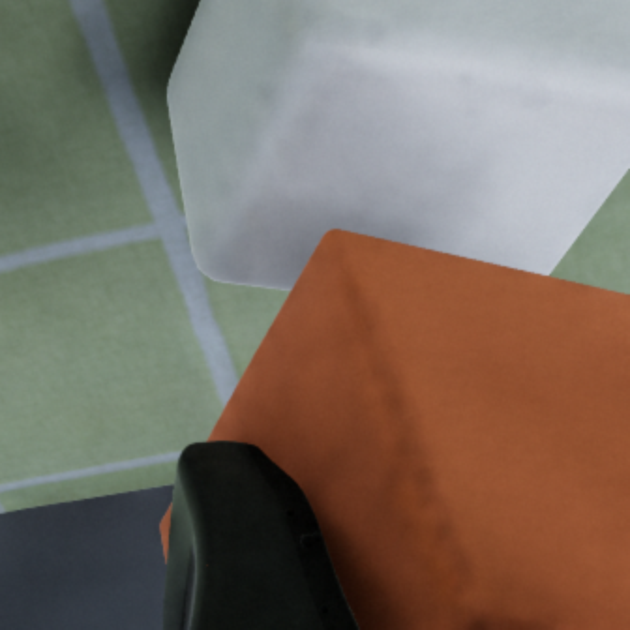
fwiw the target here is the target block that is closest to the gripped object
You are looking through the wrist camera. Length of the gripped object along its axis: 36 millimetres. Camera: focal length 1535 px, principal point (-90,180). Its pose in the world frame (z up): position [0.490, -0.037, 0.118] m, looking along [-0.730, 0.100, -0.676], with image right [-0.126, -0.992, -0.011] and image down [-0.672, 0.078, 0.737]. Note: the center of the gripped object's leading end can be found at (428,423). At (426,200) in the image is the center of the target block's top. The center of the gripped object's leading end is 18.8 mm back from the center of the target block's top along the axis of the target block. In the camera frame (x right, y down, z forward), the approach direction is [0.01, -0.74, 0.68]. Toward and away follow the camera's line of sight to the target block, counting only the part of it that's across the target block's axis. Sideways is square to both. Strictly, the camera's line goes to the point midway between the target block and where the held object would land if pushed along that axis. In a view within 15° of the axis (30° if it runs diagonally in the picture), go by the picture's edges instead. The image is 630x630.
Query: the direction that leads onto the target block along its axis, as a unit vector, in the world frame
[0.00, 0.00, -1.00]
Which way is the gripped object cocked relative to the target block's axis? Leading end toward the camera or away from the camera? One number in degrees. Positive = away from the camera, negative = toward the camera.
9
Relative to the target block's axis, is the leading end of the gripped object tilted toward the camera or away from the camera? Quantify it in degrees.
away, 9 deg
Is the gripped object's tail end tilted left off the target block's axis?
no
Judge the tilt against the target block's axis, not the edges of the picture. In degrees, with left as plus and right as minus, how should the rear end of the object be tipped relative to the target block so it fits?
+5°
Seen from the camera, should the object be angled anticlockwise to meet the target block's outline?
Yes
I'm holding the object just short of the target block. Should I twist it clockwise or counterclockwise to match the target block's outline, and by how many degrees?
Counterclockwise, 6 degrees.
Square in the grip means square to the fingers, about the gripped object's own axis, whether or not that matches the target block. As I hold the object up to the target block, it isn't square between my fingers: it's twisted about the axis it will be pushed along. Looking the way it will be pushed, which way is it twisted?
Clockwise
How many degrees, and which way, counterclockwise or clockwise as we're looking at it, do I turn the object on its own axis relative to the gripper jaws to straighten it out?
16 degrees counterclockwise
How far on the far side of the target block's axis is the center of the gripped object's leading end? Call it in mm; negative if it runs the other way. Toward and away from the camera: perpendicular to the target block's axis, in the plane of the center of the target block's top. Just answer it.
5.3
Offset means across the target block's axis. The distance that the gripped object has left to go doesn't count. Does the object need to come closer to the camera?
Yes.
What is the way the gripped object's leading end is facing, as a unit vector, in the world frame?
[-0.17, 0.04, -0.98]
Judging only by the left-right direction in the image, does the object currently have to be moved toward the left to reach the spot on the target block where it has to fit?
No
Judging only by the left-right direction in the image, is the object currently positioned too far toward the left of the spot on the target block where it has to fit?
Yes
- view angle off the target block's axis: 51 deg
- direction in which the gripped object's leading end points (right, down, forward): [-0.01, -0.61, 0.80]
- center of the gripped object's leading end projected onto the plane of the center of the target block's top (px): (383,249)
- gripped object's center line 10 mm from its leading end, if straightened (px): (456,530)
